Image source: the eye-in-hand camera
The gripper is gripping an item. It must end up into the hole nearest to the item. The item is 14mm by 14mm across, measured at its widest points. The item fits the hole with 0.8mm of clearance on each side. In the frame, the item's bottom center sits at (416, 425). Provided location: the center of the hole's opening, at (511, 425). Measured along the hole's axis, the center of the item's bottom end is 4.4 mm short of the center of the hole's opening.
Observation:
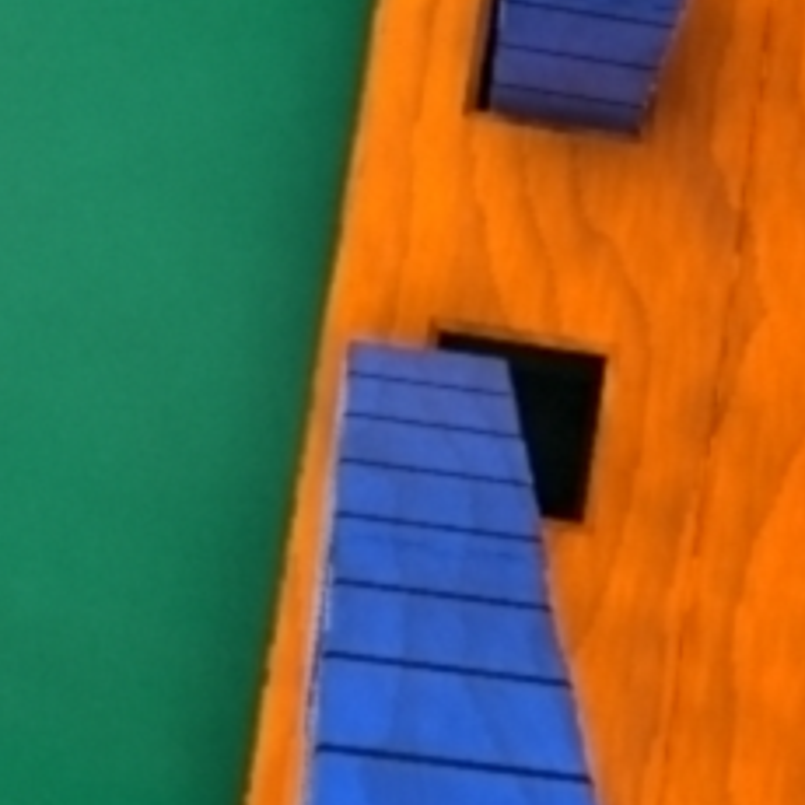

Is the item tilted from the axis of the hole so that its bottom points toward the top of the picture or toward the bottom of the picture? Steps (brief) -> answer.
Bottom at (416, 425)
50 mm back along its center line: (423, 600)
If it were straight, that would be at (414, 352)
The difference has a component of 244.8 px toward the bottom of the picture
At about 14.63 px/mm, that's 244.8 / 14.63 = 16.7 mm
Its tail end leans asin(16.7 / 50) = 20° that way, so its bottom points toward the top of the picture
=> up
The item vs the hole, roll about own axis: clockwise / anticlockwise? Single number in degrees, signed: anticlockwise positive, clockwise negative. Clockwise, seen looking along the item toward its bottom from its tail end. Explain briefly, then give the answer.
Across its bottom, its midline runs from (337, 415) to (495, 436)
Matched to the hole, that would run from (337, 414) to (495, 437)
So it's rolled about 1° anticlockwise
=> 1
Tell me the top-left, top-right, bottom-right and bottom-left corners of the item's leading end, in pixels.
(348, 337), (507, 359), (483, 512), (326, 491)
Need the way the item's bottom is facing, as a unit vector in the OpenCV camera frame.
[-0.08, -0.18, 0.98]
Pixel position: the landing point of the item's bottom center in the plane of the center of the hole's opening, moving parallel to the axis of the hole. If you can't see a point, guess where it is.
(416, 430)
